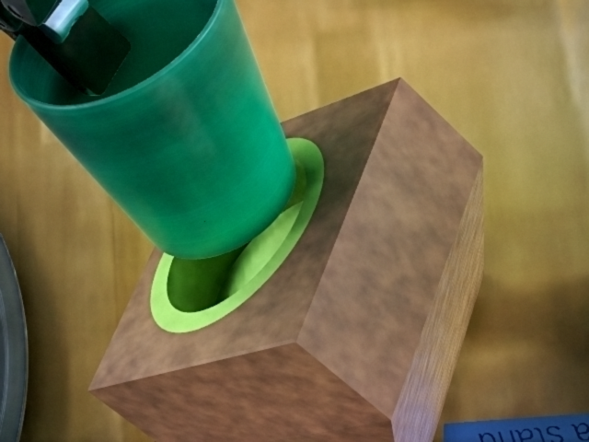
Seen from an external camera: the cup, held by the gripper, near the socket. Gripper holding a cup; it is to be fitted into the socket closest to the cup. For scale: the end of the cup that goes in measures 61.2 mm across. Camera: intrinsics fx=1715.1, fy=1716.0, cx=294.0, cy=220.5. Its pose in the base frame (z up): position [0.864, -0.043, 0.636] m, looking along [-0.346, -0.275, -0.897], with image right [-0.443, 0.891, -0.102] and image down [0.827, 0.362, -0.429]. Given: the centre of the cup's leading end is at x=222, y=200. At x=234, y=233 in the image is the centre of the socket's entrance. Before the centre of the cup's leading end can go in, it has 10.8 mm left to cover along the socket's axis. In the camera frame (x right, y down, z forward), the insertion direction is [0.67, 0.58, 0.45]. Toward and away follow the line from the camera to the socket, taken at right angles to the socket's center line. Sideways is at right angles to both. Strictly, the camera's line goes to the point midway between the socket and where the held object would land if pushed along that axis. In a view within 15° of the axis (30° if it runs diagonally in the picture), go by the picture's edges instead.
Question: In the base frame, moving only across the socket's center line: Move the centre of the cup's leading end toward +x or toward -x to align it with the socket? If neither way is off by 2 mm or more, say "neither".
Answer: +x
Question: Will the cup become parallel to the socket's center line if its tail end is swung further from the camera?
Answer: yes
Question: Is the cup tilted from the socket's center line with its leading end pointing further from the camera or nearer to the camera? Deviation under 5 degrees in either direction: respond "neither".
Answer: further
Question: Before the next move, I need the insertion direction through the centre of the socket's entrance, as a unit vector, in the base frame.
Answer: [0.03, 0.69, -0.73]
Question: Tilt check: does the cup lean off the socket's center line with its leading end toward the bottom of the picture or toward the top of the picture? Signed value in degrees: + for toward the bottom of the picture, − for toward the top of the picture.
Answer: 14
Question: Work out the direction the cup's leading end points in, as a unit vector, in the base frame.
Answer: [0.16, 0.40, -0.90]
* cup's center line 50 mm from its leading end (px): x=160, y=97
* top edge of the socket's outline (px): x=296, y=159
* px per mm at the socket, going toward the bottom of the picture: 2.9
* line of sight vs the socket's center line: 64 degrees
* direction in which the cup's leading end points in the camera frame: [0.38, 0.66, 0.65]
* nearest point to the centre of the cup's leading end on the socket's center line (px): x=213, y=214
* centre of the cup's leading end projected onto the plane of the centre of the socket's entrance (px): x=244, y=218
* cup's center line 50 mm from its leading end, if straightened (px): x=118, y=111
